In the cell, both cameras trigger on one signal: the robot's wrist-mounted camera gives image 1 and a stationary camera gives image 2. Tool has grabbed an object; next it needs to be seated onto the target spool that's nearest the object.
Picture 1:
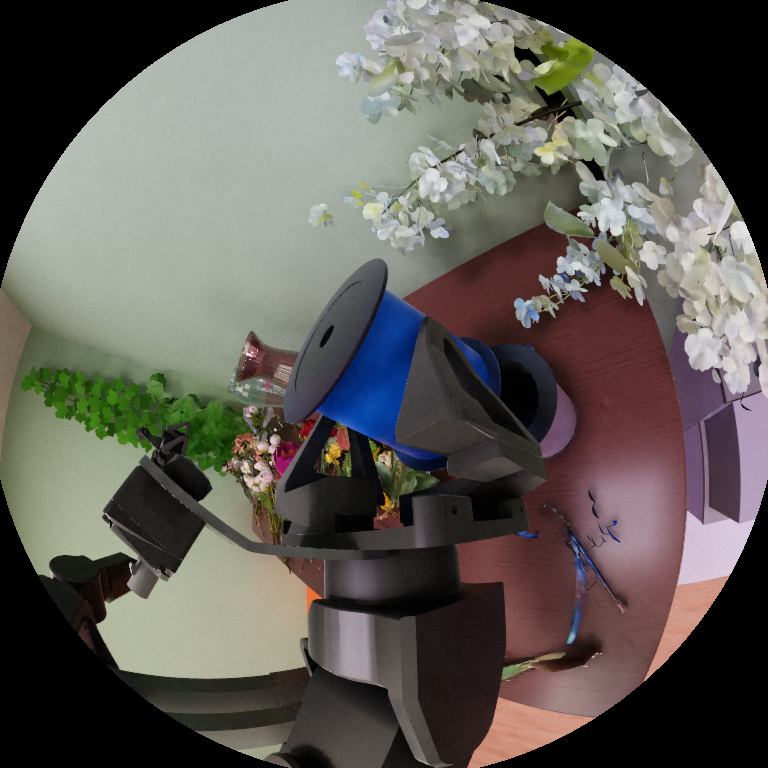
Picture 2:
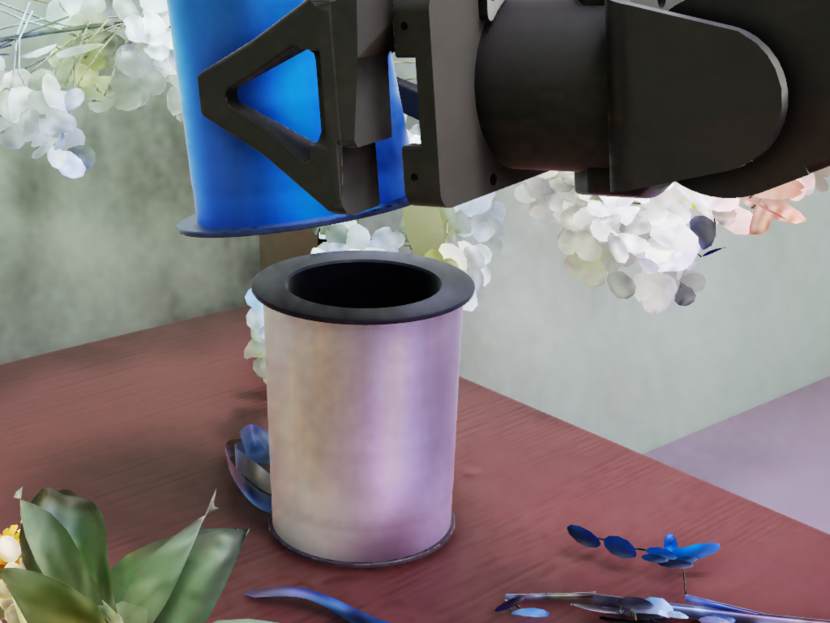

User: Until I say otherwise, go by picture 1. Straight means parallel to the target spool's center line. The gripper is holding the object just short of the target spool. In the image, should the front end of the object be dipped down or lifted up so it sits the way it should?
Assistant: up
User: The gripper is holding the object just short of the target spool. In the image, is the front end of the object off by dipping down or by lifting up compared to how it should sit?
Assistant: down
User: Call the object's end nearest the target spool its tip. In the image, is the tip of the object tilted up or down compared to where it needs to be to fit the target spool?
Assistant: down
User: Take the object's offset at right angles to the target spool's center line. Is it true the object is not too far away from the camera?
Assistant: No
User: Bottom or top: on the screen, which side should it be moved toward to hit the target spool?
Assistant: top
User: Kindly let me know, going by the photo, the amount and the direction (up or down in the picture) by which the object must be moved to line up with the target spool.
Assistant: Up, 14.5 mm
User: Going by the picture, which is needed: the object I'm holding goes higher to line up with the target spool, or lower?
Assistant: higher
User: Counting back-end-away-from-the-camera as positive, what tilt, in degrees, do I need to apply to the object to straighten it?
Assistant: -8 degrees
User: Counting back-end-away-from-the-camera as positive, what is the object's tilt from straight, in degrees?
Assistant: 8 degrees
